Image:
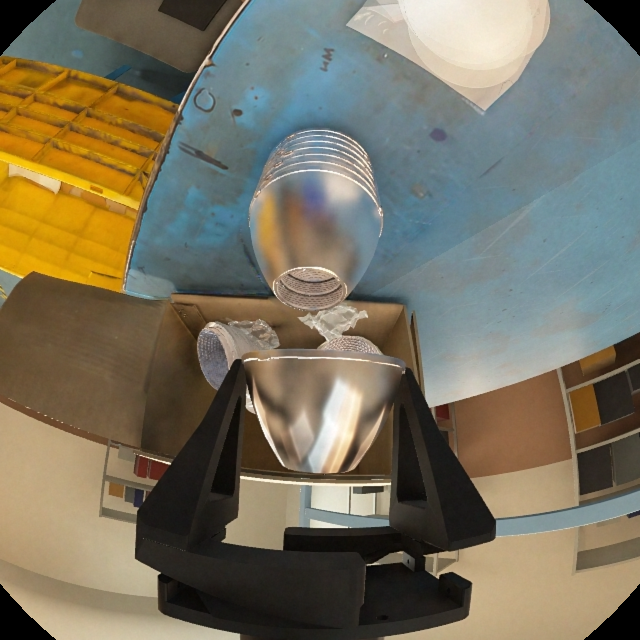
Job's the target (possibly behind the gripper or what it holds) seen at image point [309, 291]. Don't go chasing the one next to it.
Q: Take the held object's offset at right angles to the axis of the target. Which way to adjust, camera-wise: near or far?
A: Near.
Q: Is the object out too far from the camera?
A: Yes
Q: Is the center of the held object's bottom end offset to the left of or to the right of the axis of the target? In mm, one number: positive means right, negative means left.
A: +7.6
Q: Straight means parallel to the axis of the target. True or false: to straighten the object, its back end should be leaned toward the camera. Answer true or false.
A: true
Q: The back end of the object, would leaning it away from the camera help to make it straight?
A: No
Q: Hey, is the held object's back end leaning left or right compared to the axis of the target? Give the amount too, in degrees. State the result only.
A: 0°
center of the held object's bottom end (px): (323, 364)
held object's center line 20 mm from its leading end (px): (321, 409)
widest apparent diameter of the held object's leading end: 164 px
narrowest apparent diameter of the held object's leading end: 23 px
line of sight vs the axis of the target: 54°
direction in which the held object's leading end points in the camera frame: [0.05, -0.96, 0.28]
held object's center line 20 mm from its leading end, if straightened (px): (321, 408)
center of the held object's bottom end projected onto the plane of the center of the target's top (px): (325, 314)
